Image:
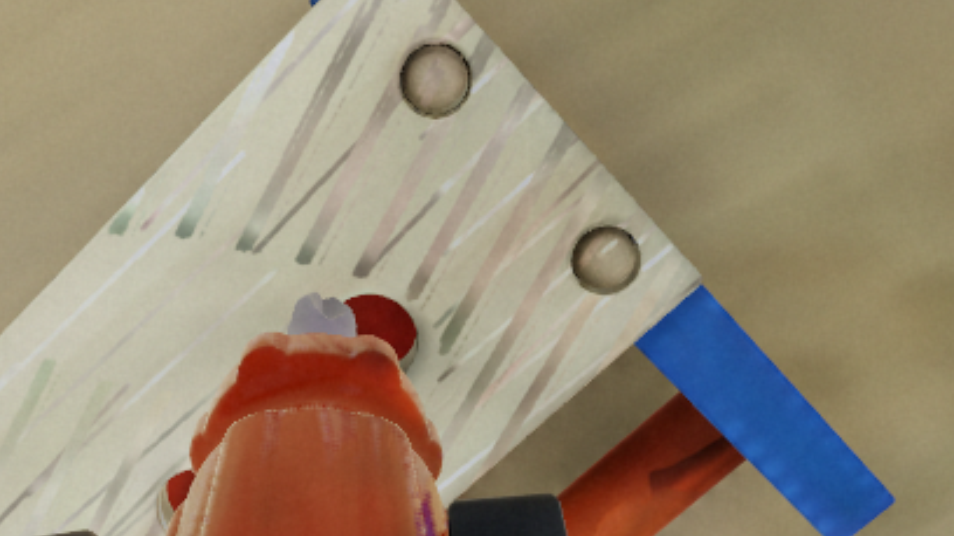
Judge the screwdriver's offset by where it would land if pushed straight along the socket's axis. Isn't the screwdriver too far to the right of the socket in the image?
No
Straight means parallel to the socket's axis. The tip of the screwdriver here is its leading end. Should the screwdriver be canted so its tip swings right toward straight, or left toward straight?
Right
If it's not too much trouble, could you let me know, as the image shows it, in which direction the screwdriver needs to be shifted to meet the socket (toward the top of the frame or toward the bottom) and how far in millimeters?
Toward the bottom of the frame, 8.0 mm
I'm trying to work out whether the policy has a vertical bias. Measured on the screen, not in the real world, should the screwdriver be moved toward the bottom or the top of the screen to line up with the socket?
Bottom
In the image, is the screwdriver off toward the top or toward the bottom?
Top
